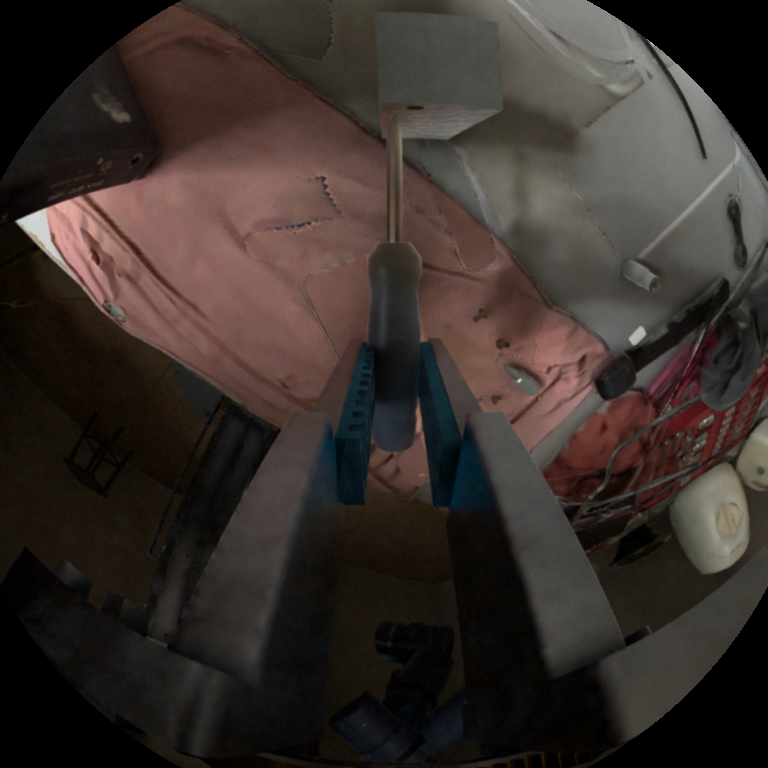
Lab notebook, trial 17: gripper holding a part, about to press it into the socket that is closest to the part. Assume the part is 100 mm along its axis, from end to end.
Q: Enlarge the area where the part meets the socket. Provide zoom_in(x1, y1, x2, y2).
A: zoom_in(350, 80, 460, 190)
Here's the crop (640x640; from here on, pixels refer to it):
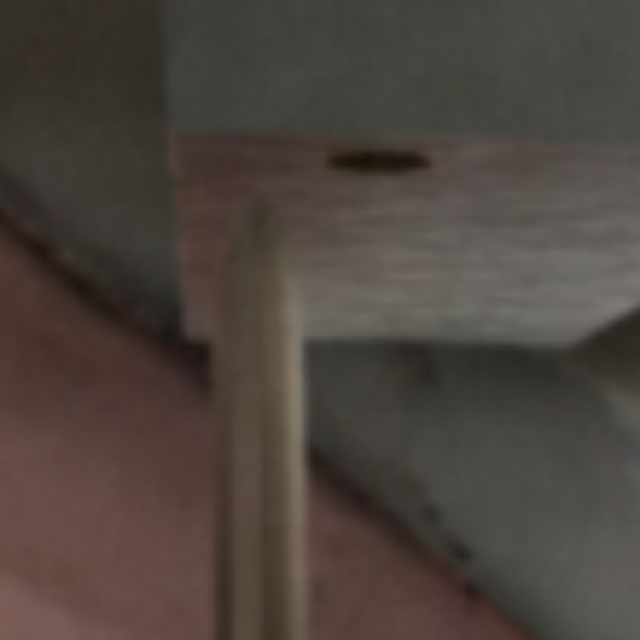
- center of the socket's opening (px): (379, 162)
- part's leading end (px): (253, 198)
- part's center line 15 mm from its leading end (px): (258, 490)
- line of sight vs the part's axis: 66°
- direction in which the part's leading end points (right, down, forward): [-0.01, -0.88, -0.47]
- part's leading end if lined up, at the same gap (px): (380, 197)
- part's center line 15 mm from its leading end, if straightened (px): (264, 499)
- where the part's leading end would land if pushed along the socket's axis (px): (252, 163)
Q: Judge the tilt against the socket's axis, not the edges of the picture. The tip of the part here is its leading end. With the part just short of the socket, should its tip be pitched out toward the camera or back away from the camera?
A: Out toward the camera
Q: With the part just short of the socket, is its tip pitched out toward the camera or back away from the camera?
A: Back away from the camera
